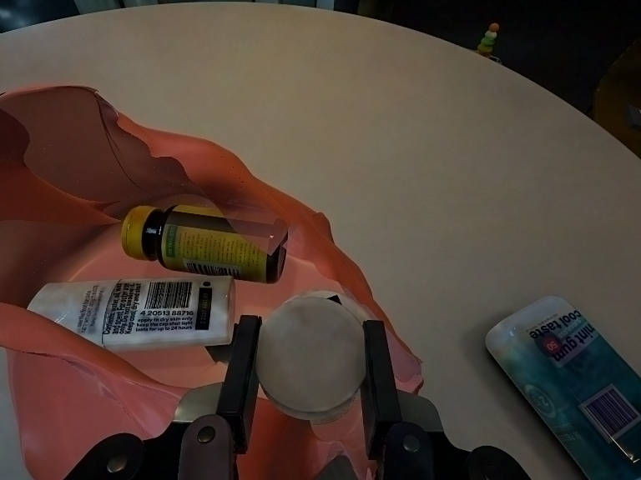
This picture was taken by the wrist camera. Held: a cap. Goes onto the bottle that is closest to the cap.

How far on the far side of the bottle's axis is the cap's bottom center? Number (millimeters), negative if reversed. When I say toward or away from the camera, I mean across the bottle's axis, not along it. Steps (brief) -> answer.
Bottom at [311, 360], bottle at [324, 323]
Gap along the axis ≈ 12.2 mm
Pushed straight on, it lands at [310, 369]
Its miss has a component of 47.8 px closer to the camera
Scale that way ≈ 2.41 px/mm
Offset = 47.8 / 2.41 = 19.8 mm
Answer: -19.8

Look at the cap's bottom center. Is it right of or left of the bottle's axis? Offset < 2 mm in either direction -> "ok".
Left

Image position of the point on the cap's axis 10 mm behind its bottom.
[311, 351]

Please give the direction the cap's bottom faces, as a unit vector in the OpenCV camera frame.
[-0.04, 0.59, 0.81]
